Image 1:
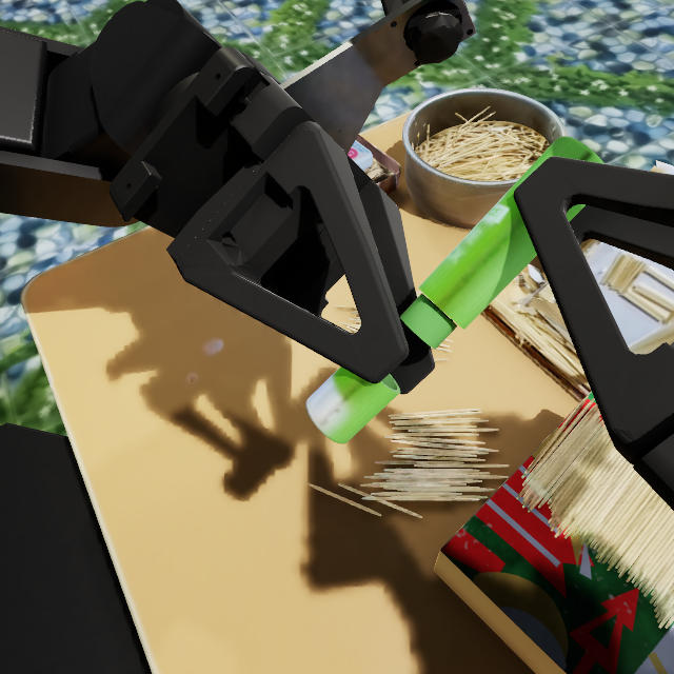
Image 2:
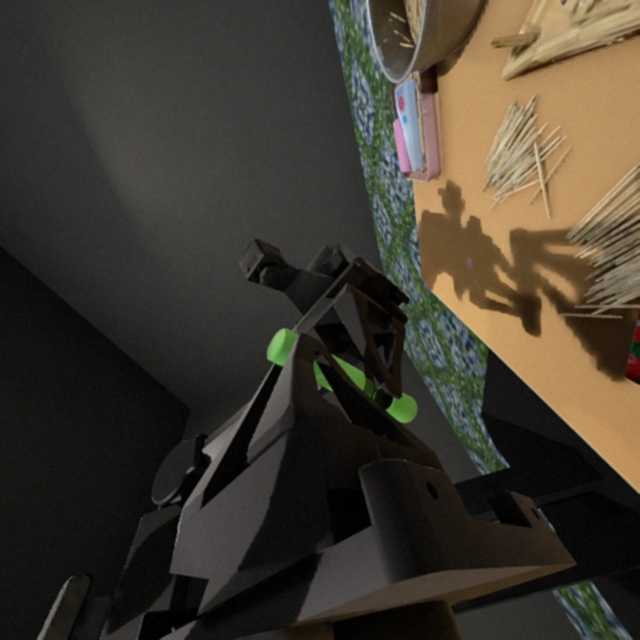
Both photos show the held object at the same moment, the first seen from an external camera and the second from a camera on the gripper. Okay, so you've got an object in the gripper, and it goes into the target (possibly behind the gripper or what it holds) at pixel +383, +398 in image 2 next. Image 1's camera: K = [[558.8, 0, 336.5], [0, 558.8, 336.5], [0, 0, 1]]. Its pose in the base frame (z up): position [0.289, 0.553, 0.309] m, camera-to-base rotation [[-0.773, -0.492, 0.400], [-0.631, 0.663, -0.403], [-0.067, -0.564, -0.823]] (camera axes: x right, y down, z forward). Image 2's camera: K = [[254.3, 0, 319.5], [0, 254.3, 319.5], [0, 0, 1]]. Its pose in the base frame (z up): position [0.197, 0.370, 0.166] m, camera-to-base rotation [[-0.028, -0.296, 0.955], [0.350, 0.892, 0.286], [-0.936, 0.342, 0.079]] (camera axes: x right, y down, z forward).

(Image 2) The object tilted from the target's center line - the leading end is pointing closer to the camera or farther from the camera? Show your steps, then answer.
Leading end at (365, 390)
50 mm back along its center line: (303, 357)
If it were straight, that would be at (303, 361)
The difference has a component of 1.6 px farther from the camera
At about 0.85 px/mm, that's 1.6 / 0.85 = 1.9 mm
Its tail end leans asin(1.9 / 50) = 2° that way, so its leading end points closer to the camera
Answer: closer
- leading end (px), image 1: (417, 333)
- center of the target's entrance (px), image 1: (378, 370)
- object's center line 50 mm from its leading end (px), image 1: (536, 207)
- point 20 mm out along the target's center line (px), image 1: (424, 326)
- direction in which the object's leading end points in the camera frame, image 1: [-0.66, 0.72, 0.19]
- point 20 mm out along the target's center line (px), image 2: (363, 388)
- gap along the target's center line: 17.1 mm
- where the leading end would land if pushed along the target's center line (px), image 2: (383, 399)
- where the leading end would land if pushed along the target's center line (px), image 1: (378, 370)
